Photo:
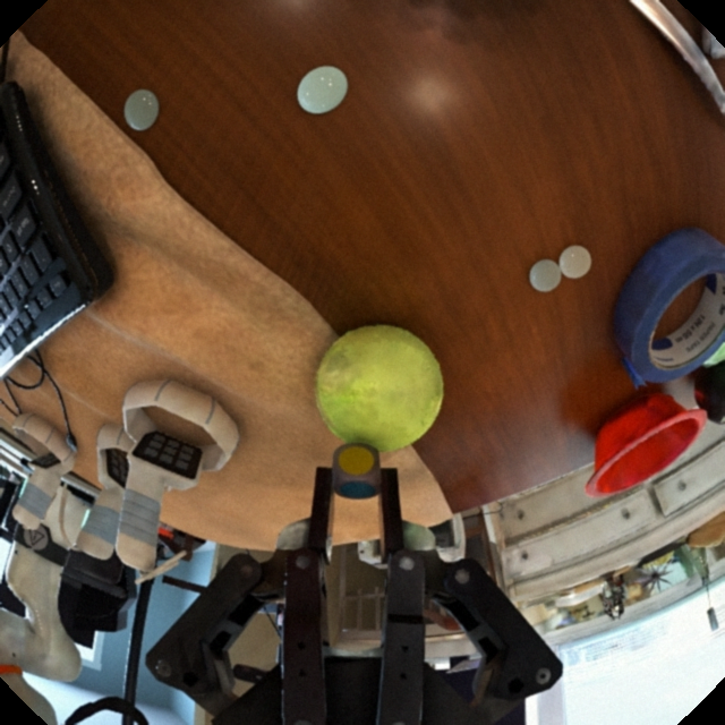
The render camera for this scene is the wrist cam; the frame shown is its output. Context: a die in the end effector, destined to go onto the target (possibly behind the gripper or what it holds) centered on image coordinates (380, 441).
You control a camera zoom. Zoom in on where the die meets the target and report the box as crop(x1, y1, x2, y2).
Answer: crop(320, 400, 450, 530)
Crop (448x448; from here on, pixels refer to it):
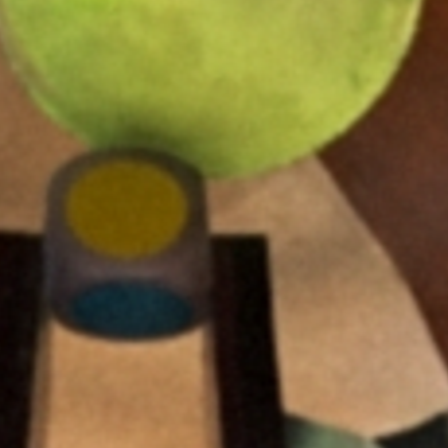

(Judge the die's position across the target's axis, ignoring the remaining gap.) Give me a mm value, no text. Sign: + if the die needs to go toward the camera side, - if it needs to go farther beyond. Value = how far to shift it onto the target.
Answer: 5

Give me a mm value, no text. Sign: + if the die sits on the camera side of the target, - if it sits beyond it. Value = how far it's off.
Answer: -5
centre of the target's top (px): [211, 144]
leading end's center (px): [128, 186]
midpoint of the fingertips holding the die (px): [129, 271]
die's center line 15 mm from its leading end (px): [127, 284]
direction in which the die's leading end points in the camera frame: [-0.01, -0.64, 0.77]
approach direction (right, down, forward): [0.00, -0.69, 0.73]
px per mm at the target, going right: 7.7
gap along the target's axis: 3 mm
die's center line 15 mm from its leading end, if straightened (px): [126, 287]
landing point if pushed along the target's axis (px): [128, 166]
